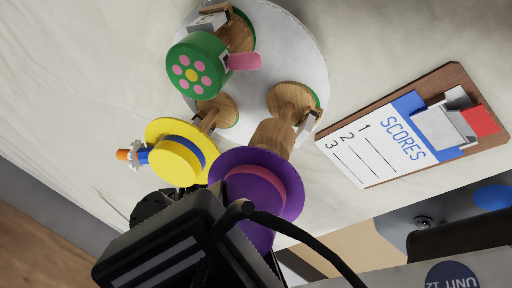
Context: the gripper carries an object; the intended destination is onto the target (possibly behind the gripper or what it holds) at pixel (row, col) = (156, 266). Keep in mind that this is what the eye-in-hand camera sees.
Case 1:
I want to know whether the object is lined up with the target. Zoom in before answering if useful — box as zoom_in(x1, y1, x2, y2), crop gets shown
zoom_in(180, 100, 340, 260)
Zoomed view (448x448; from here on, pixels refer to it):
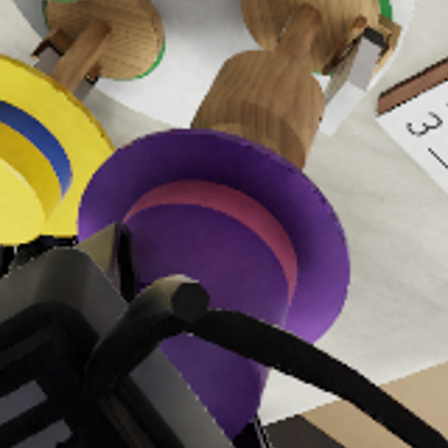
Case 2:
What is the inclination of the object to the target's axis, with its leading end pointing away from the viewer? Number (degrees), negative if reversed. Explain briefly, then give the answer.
If it were straight, the object would be seen about 54° from end-on
It's seen about 40° from end-on
Its rear end leans 54 - 40 = 14° toward the viewer, so its leading end points away from the viewer
Answer: 14
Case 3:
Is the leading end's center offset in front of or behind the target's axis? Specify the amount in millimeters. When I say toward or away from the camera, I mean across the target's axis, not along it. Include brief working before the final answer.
Leading end at (210, 251), target at (240, 158)
Gap along the axis ≈ 39.0 mm
Pushed straight on, it lands at (253, 155)
Its miss has a component of 7.8 px toward the viewer
Scale that way ≈ 2.21 px/mm
Offset = 7.8 / 2.21 = 3.5 mm
Answer: In front, 3.5 mm
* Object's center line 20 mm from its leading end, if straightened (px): (183, 310)
